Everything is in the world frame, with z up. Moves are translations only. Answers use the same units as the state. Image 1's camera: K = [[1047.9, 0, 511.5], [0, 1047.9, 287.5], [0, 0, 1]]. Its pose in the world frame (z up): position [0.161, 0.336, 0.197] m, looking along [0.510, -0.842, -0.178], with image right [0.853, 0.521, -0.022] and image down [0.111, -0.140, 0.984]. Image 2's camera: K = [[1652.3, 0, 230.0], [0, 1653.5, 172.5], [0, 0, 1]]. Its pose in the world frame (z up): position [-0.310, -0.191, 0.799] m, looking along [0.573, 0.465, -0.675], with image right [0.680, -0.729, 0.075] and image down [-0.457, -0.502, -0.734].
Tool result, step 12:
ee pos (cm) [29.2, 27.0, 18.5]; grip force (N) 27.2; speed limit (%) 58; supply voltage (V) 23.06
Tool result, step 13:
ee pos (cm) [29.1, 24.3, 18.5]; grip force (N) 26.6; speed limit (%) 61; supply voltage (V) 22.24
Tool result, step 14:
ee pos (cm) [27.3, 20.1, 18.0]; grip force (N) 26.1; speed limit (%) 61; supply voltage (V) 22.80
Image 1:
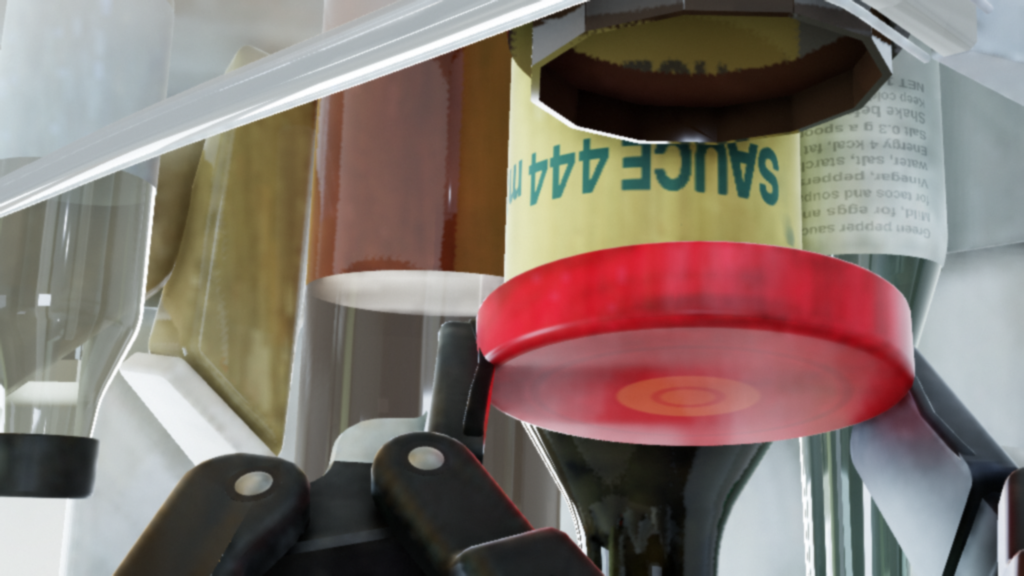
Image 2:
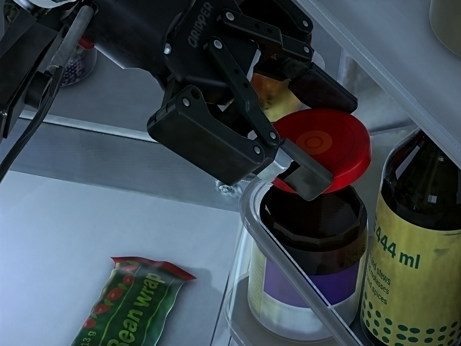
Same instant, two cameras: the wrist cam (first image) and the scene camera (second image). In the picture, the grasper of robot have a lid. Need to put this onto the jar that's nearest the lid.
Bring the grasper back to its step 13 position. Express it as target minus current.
[1.8, 4.2, 0.5]

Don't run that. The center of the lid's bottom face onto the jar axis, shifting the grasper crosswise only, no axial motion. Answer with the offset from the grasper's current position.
[0.5, -0.1, 0.0]

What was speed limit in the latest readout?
61%
